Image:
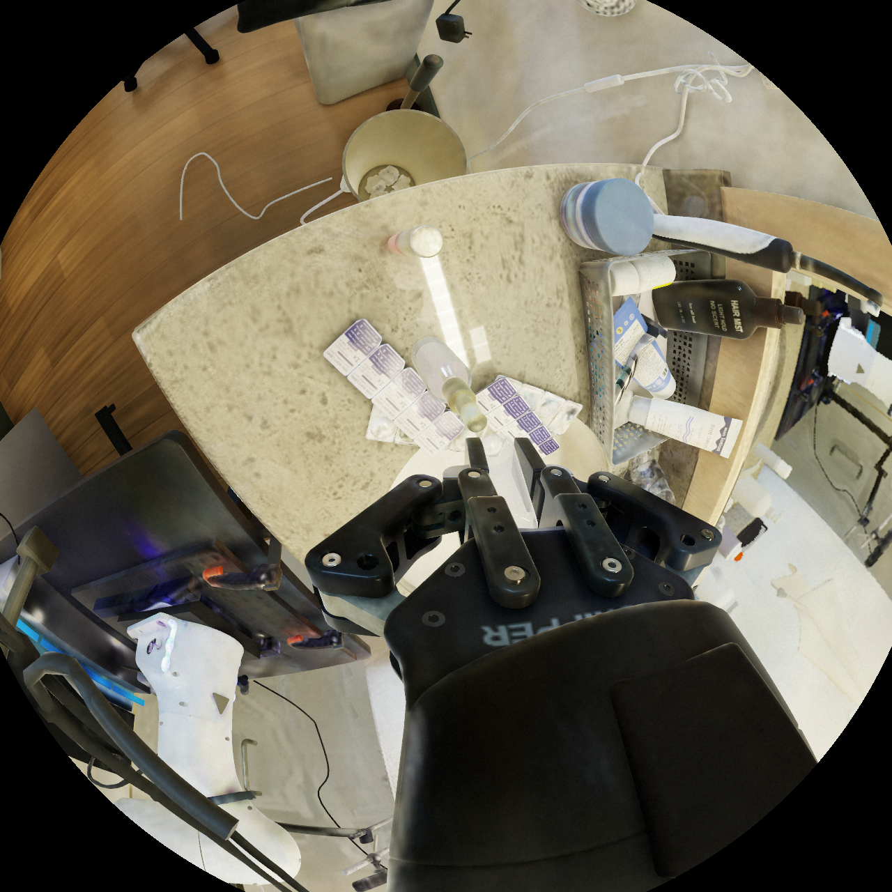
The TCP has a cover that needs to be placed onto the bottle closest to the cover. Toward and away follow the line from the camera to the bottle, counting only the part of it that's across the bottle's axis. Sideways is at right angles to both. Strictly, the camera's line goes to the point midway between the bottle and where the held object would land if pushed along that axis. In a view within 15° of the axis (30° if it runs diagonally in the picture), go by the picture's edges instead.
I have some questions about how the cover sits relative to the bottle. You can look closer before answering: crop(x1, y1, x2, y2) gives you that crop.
crop(460, 400, 570, 510)
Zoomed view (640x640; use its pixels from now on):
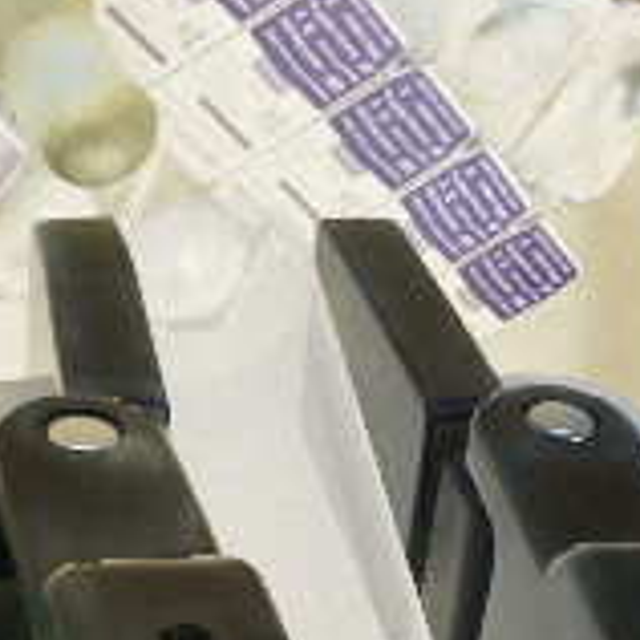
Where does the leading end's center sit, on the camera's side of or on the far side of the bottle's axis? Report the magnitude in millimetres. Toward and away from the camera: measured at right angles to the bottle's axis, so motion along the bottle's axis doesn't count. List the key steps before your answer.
Leading end at (198, 289), bottle at (105, 141)
Gap along the axis ≈ 22.9 mm
Pushed straight on, it lands at (112, 161)
Its miss has a component of 20.1 px away from the camera
Scale that way ≈ 8.18 px/mm
Offset = 20.1 / 8.18 = 2.5 mm
Answer: far side, 2.5 mm
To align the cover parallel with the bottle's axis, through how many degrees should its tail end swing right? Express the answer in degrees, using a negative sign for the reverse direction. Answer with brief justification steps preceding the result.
Leading end at (198, 289)
30 mm back along its center line: (258, 523)
If it were straight, that would be at (337, 501)
The difference has a component of 77.7 px left
At about 12.84 px/mm, that's 77.7 / 12.84 = 6.1 mm
Its tail end leans asin(6.1 / 30) = 12° that way, so its leading end points right
Answer: +12
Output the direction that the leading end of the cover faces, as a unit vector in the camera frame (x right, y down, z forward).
[-0.05, -0.60, 0.80]
